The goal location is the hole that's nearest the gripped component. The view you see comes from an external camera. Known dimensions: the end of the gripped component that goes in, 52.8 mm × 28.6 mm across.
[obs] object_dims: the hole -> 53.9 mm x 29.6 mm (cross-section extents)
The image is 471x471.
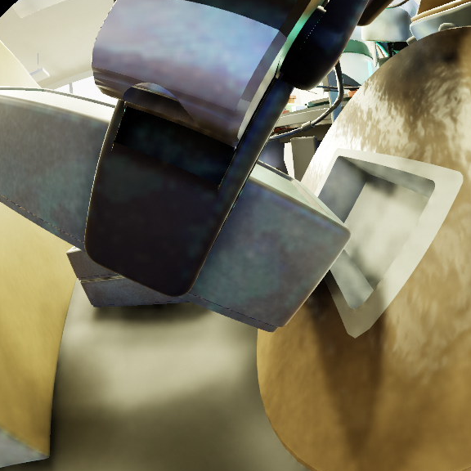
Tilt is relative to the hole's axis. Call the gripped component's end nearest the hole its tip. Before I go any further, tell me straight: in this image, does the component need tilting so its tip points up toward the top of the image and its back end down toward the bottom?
Yes
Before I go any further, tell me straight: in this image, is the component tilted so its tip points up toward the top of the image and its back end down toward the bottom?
No
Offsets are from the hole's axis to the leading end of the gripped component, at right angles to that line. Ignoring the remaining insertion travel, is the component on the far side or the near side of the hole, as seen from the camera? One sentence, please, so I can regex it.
It is on the far side.
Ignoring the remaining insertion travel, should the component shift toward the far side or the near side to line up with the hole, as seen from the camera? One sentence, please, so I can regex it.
It should shift toward the near side.
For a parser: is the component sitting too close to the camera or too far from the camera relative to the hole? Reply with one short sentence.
It is too far from the camera.
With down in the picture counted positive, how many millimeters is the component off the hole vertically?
14 mm
